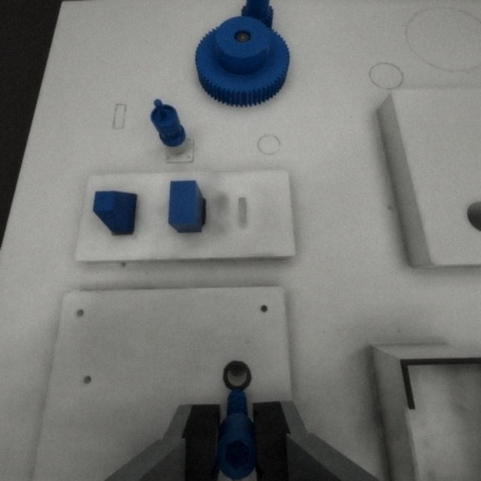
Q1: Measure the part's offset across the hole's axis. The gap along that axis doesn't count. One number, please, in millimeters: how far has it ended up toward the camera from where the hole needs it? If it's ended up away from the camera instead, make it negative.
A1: -8 mm

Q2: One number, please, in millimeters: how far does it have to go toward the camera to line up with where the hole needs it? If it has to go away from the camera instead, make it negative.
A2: +8 mm
